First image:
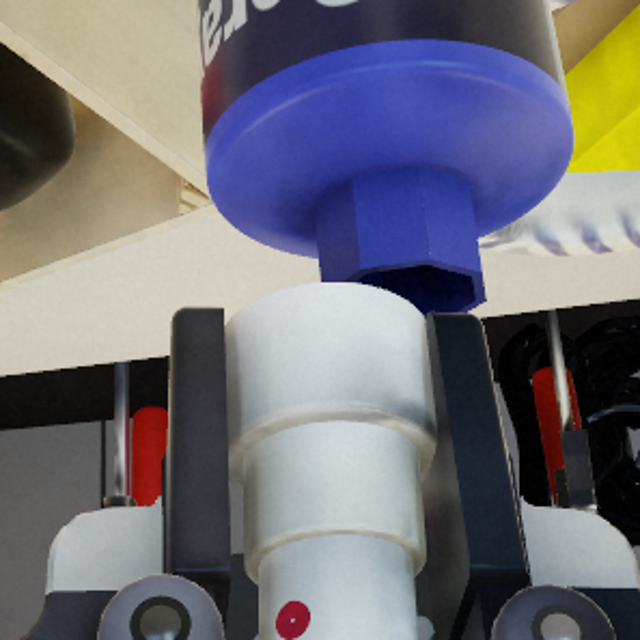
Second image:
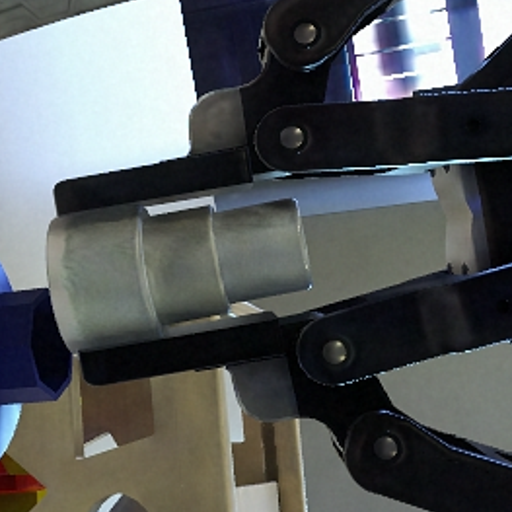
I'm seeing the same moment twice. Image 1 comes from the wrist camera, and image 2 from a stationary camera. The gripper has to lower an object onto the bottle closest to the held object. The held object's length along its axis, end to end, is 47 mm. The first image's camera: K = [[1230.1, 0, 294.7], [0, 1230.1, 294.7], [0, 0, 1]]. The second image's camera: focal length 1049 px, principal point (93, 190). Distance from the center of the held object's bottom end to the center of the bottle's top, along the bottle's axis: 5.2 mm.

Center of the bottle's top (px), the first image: (405, 299)
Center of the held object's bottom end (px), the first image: (324, 342)
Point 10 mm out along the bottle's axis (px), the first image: (414, 369)
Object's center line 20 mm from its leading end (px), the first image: (332, 481)
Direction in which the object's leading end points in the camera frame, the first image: [-0.04, -0.81, 0.58]
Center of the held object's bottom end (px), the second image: (65, 286)
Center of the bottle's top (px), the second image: (52, 343)
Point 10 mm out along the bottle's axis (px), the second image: (98, 339)
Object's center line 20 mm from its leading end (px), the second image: (165, 269)
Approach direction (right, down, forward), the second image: [-0.93, 0.14, 0.35]
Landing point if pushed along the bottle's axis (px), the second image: (41, 289)
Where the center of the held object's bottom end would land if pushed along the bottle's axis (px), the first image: (321, 306)

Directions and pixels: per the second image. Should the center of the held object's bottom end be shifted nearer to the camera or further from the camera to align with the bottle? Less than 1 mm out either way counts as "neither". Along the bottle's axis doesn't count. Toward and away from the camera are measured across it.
Further

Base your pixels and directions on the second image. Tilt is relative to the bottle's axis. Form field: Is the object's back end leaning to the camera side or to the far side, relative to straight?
The back end leans 9° to the far side.
